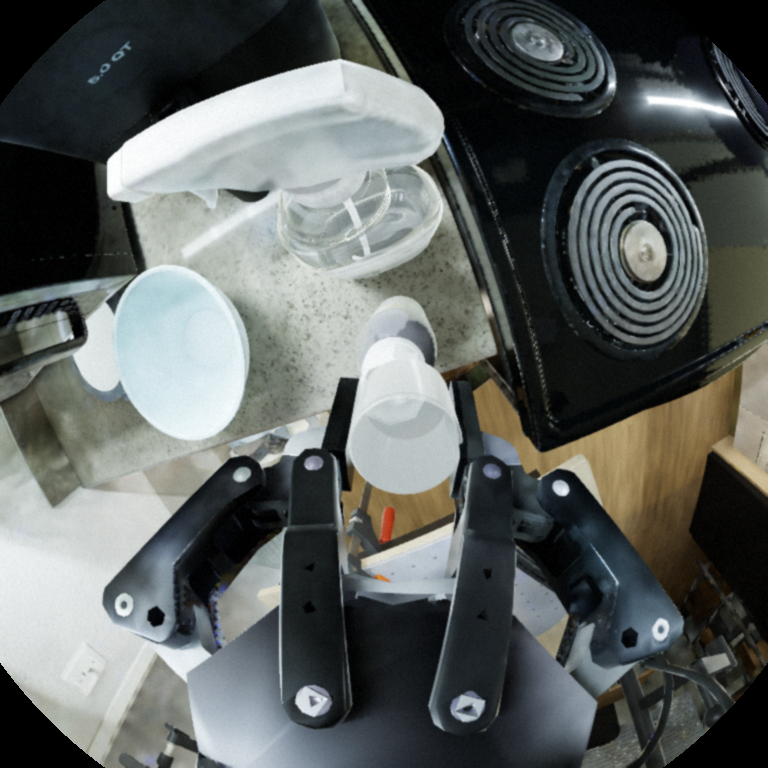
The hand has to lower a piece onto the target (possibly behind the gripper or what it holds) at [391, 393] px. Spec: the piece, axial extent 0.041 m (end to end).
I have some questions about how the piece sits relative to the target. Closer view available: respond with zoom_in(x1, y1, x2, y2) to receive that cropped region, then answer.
zoom_in(300, 340, 480, 520)
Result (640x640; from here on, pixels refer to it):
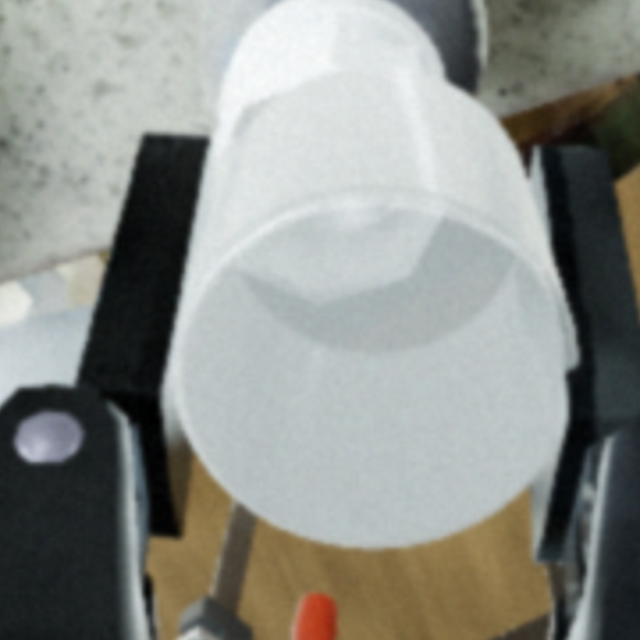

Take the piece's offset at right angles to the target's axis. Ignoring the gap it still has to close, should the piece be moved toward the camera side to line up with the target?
Yes

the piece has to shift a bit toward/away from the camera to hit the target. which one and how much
toward, 1.5 mm

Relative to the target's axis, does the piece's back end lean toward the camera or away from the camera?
Toward

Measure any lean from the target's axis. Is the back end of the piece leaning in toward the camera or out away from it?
toward

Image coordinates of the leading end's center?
(374, 220)

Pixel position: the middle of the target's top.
(324, 189)

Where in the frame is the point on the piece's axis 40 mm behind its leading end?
(372, 381)

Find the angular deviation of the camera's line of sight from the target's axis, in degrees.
21.2°

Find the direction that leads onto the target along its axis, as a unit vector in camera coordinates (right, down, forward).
[0.07, -0.33, 0.94]

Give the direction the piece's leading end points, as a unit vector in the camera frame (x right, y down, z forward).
[0.07, -0.28, 0.96]

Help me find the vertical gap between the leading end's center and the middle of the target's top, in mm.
4.4 mm

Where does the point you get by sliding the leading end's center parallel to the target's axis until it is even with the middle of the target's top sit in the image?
(375, 205)
